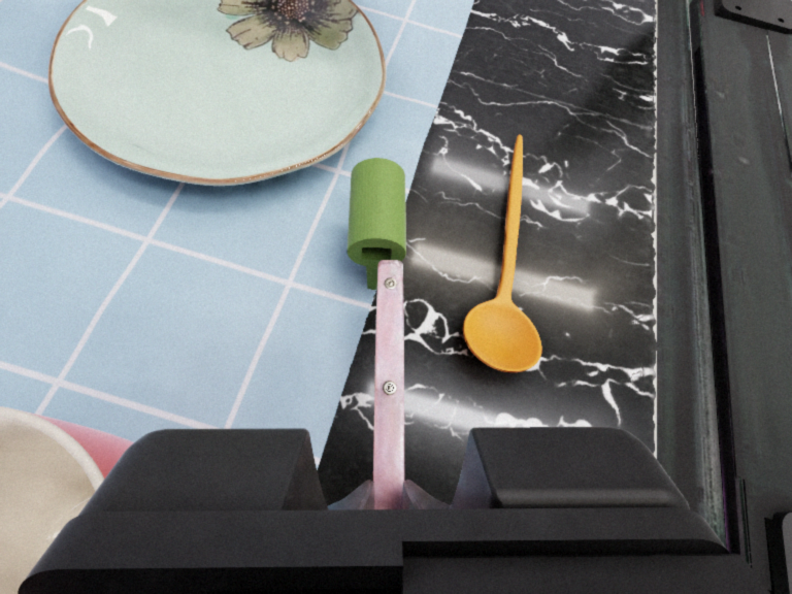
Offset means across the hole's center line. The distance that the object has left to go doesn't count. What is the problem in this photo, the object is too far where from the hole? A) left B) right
B

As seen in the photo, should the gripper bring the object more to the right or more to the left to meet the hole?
It should bring it more to the left.

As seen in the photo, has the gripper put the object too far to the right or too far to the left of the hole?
It has put it too far to the right.

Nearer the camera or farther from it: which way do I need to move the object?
Farther from it.
